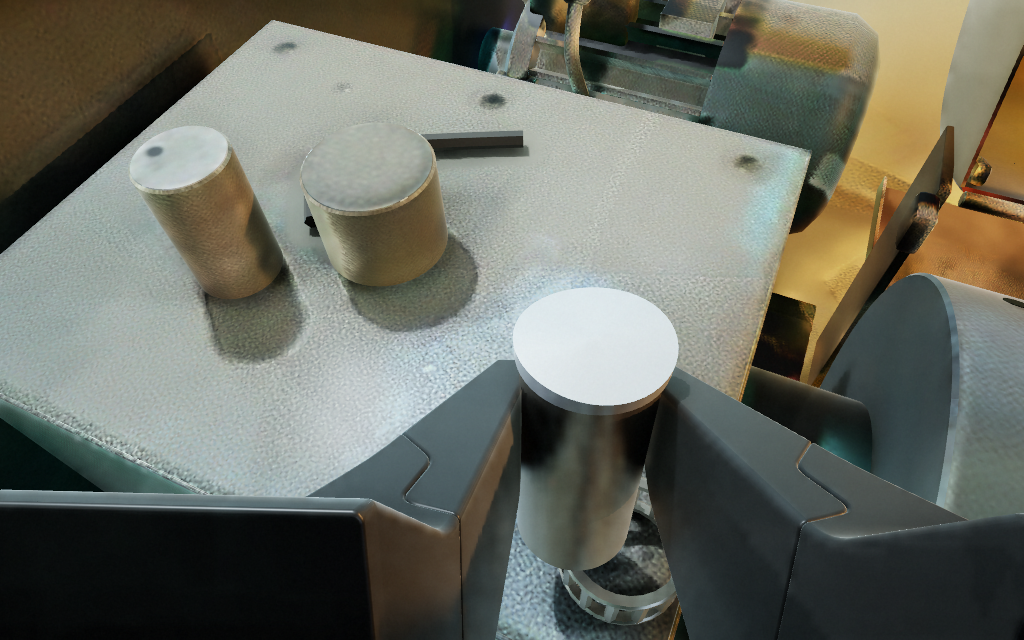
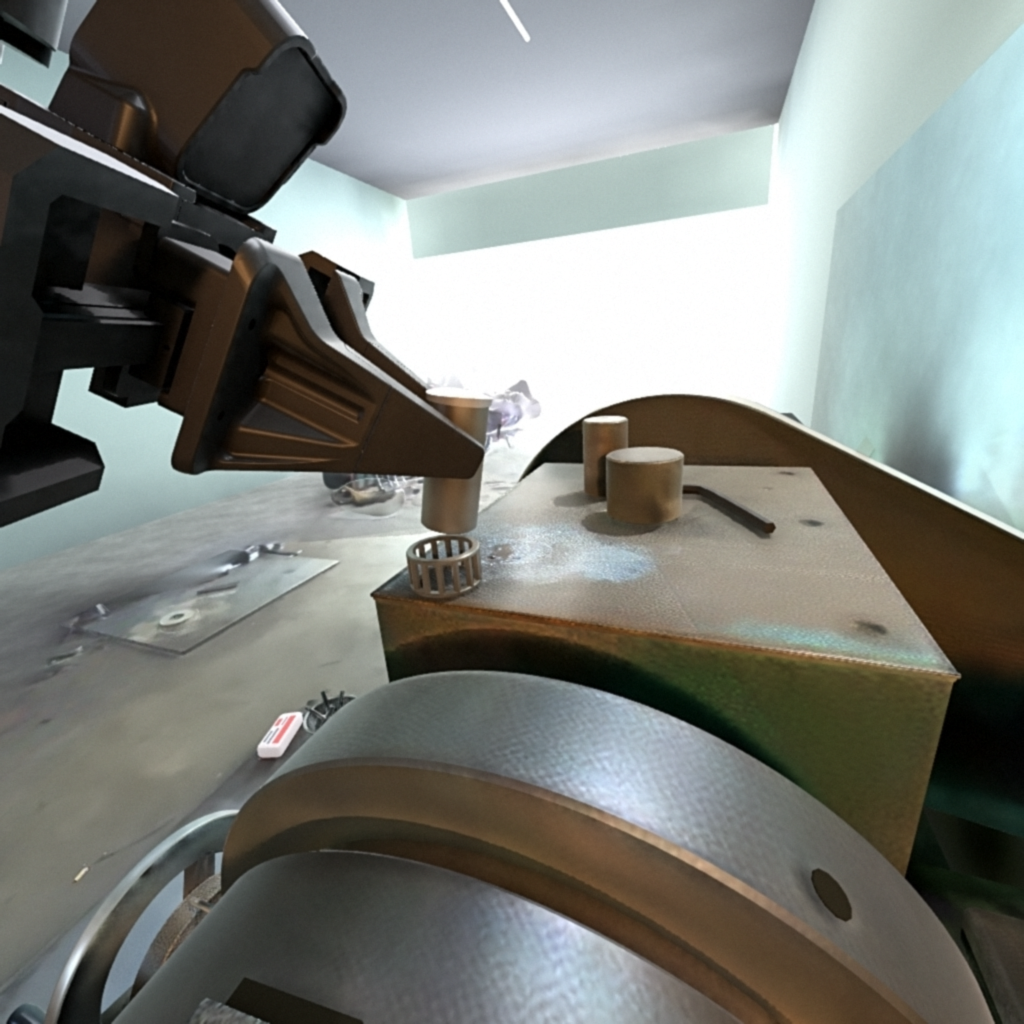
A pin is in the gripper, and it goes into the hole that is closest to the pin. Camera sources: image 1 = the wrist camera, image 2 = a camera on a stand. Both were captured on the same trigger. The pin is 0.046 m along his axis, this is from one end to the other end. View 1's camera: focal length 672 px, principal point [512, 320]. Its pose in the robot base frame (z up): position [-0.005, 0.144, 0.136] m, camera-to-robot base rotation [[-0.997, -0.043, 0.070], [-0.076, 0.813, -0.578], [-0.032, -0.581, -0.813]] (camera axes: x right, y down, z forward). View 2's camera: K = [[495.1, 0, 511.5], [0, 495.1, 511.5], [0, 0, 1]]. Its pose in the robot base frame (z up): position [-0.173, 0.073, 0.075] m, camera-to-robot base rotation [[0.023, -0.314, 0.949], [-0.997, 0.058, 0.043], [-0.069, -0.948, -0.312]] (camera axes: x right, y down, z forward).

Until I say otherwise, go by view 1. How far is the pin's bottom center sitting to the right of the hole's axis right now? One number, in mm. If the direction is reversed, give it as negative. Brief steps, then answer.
Bottom at [572, 518], hole at [626, 537]
Gap along the axis ≈ 4.6 mm
Pushed straight in, it lands at [571, 527]
Its miss has a component of 56.2 px to the left
Scale that way ≈ 5.58 px/mm
Offset = 56.2 / 5.58 = 10.1 mm
So: -10.1
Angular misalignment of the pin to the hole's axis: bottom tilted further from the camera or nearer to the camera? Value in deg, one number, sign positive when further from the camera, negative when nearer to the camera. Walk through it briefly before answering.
Bottom at [572, 518]
30 mm back along its center line: [585, 413]
If it were straight, that would be at [581, 446]
The difference has a component of 35.2 px further from the camera
At about 6.25 px/mm, that's 35.2 / 6.25 = 5.6 mm
Its rear end leans asin(5.6 / 30) = 11° that way, so its bottom points nearer to the camera
So: -11
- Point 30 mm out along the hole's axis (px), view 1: [648, 471]
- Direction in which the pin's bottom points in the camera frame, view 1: [0.00, 0.72, 0.69]
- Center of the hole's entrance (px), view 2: [442, 546]
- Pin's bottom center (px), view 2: [448, 524]
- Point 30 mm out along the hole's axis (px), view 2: [432, 460]
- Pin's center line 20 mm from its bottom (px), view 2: [453, 469]
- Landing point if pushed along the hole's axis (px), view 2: [450, 535]
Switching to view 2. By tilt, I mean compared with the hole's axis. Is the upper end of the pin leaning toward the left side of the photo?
No
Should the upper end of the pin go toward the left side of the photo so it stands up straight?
Yes
